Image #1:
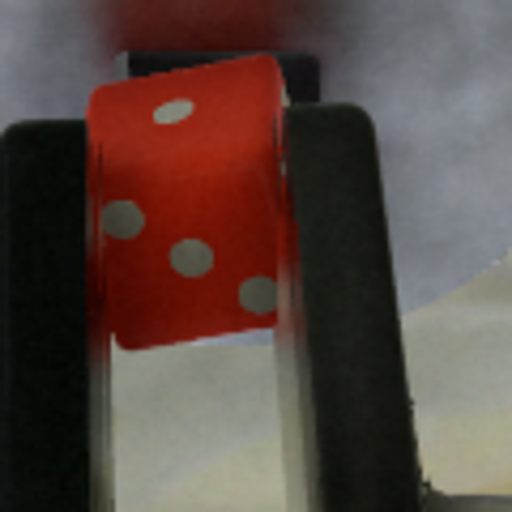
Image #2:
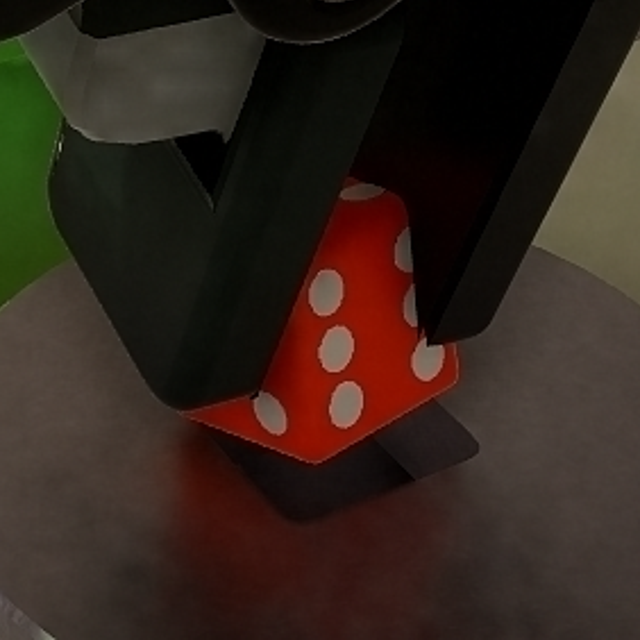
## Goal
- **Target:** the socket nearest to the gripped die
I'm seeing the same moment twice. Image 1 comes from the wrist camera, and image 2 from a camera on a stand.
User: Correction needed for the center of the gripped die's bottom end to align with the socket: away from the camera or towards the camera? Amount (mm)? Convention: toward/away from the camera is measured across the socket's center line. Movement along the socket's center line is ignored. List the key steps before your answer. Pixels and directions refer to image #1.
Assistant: Image #1: leading end at (204, 146), socket at (218, 124)
Image #2: leading end at (315, 402), socket at (326, 421)
Let g be the gap along the axis, d the offset away from image #1's camera, and s the offset to the right in image #1
s ≈ -1.0 mm
In image #1 it looks 1.8 mm out along the axis: 0.72 g + 0.69 d = 1.8
In image #2 it looks 1.3 mm out along the axis: 0.76 g - 0.56 d + 0.32 s = 1.3
Solving: g = 2.3 mm, d = 0.2 mm
=> towards, 0.2 mm
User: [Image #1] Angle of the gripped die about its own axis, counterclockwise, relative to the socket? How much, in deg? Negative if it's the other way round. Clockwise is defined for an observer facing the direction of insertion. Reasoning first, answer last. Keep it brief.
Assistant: Across its leading end, its midline runs from (112, 164) to (298, 129)
Matched to the socket, that would run from (109, 144) to (301, 149)
So it's rolled about 14° counterclockwise
=> +14
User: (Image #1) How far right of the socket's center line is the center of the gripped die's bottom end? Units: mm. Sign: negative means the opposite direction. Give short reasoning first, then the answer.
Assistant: Leading end at (204, 146), socket at (218, 124)
Gap along the axis ≈ 2.3 mm
Pushed straight in, it lands at (206, 125)
Its miss has a component of 12.5 px left
Scale that way ≈ 12.35 px/mm
Offset = 12.5 / 12.35 = 1.0 mm
=> -1.0
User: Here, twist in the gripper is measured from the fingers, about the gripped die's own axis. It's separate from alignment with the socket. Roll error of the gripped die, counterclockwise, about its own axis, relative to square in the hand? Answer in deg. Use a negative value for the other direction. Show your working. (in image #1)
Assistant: Across its leading end, its midline runs from (112, 164) to (298, 129)
Square in the fingers, that would run from (109, 146) to (301, 147)
So it's rolled about 13° counterclockwise
=> +13
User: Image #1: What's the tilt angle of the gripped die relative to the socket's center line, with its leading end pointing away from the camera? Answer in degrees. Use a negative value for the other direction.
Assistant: +16
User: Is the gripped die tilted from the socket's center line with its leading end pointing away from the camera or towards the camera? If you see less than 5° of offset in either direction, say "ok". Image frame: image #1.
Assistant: away
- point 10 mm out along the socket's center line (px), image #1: (213, 220)
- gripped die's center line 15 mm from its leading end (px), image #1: (191, 253)
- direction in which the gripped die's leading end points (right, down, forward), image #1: [0.06, -0.35, 0.93]
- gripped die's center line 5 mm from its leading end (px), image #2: (304, 339)
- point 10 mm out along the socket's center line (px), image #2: (326, 311)
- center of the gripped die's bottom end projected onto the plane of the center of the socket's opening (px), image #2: (315, 427)
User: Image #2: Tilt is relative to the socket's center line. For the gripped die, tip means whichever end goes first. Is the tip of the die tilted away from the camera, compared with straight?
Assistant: No
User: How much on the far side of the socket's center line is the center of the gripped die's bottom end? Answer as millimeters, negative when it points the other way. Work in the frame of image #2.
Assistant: -0.7
